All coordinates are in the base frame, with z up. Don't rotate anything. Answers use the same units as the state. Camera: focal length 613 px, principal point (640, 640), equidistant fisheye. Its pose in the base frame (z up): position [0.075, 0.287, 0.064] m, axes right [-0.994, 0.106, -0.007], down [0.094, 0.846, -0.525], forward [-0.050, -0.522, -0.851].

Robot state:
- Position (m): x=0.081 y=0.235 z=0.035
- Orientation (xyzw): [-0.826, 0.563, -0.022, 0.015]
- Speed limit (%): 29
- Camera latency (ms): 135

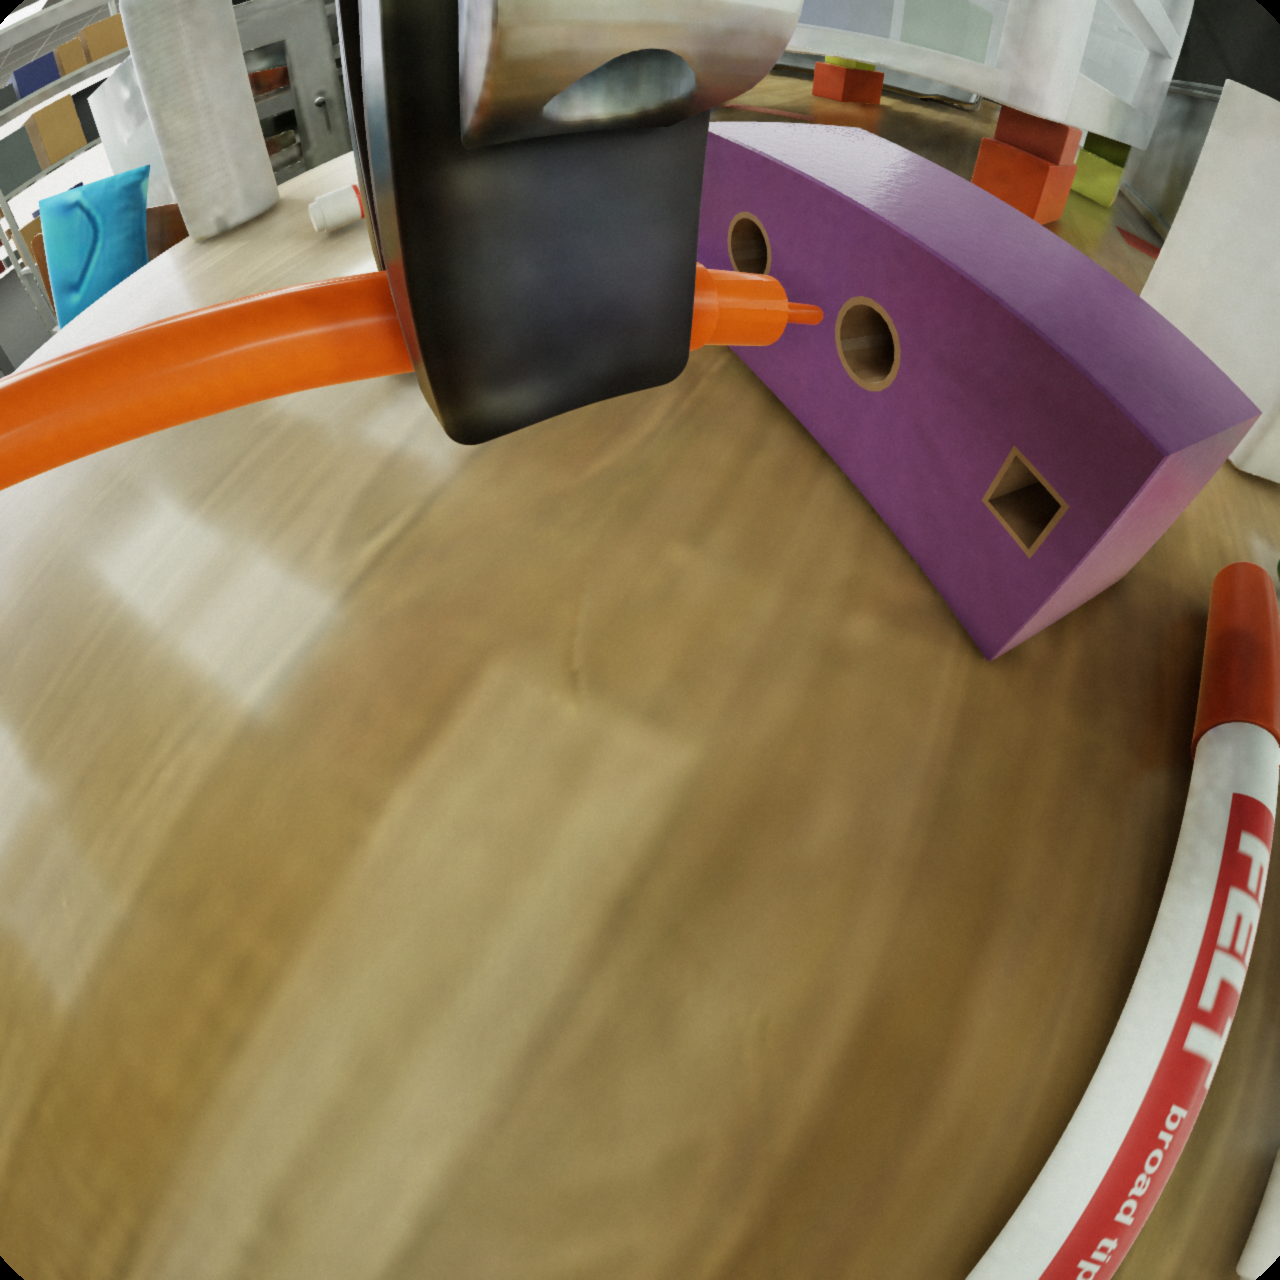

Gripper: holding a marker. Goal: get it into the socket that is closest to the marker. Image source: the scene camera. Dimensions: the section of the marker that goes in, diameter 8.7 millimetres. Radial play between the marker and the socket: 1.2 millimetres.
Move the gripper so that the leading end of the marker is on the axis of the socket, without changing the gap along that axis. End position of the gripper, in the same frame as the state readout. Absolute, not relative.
x=0.081 y=0.236 z=0.030
